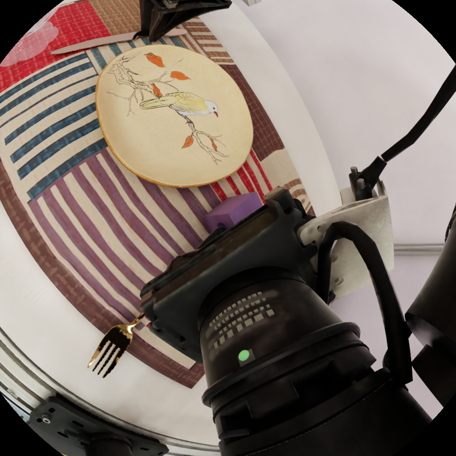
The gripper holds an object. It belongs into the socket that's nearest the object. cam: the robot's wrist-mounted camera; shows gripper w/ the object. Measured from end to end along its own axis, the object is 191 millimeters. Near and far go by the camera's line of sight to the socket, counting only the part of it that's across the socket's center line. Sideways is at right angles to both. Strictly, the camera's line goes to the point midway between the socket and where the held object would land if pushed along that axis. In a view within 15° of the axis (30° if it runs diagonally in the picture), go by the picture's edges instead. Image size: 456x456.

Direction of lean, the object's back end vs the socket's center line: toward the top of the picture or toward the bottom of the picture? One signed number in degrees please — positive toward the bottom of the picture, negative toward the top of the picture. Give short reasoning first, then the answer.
Leading end at [225, 229]
50 mm back along its center line: [192, 263]
If it were straight, that would be at [190, 259]
The difference has a component of 4.2 px toward the bottom of the picture
At about 1.07 px/mm, that's 4.2 / 1.07 = 3.9 mm
Its back end leans asin(3.9 / 50) = 4° that way, so its leading end points toward the top of the picture
So: +4

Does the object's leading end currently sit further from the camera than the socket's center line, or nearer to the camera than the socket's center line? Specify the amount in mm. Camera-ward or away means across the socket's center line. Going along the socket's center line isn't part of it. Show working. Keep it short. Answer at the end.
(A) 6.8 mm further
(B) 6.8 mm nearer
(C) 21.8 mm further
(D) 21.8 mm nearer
Leading end at [225, 229], socket at [224, 230]
Gap along the axis ≈ 1.6 mm
Pushed straight in, it lands at [226, 228]
Its miss has a component of 3.2 px nearer to the camera
Scale that way ≈ 0.47 px/mm
Offset = 3.2 / 0.47 = 6.8 mm
So: B

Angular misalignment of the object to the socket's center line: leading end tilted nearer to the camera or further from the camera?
nearer
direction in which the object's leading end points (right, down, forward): [0.61, -0.64, 0.46]
